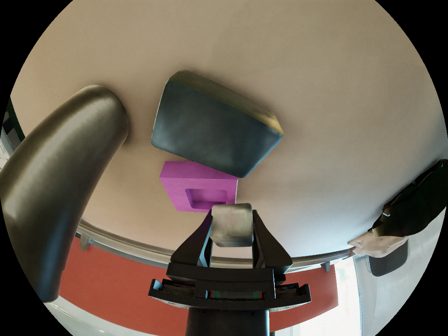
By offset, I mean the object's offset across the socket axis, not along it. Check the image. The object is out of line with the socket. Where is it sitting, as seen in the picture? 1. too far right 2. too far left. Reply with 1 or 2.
1

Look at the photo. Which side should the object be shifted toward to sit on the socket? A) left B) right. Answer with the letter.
A

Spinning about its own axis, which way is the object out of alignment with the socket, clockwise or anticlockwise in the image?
It's out anticlockwise.

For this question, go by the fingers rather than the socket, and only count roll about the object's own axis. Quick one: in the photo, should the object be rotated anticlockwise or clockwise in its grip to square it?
It should be rotated clockwise in its grip.

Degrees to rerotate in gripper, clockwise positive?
+8°

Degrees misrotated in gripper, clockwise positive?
-8°
